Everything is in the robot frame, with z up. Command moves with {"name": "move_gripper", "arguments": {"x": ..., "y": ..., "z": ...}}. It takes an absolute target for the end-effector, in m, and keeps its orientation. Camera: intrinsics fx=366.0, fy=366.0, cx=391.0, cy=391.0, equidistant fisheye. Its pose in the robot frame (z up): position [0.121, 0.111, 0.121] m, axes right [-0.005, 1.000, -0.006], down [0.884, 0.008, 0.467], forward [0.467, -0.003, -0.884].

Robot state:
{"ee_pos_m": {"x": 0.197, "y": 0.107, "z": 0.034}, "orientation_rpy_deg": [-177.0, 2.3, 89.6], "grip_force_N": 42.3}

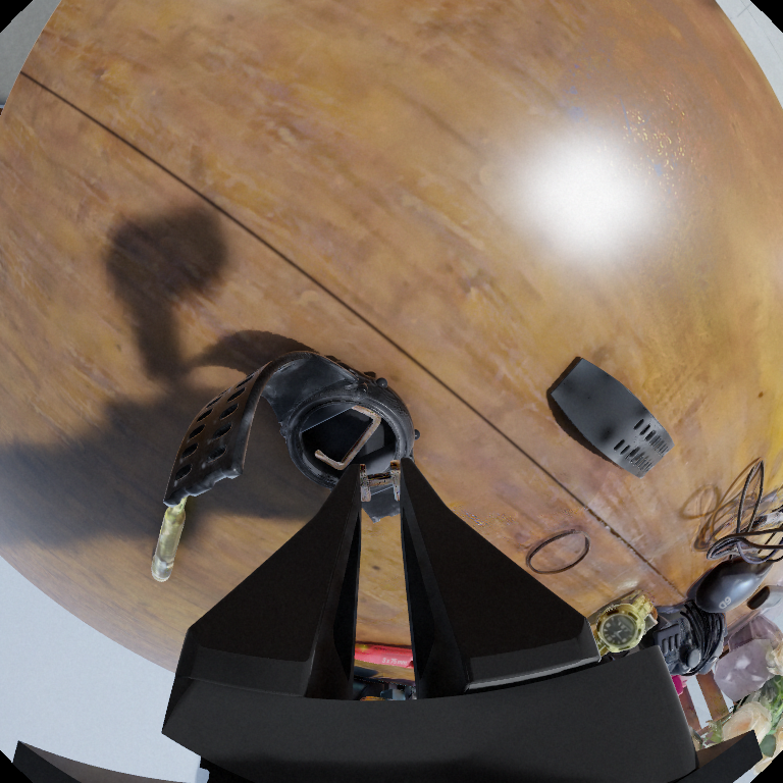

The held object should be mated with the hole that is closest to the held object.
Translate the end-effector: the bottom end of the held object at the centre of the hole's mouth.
{"name": "move_gripper", "arguments": {"x": 0.197, "y": 0.094, "z": 0.017}}
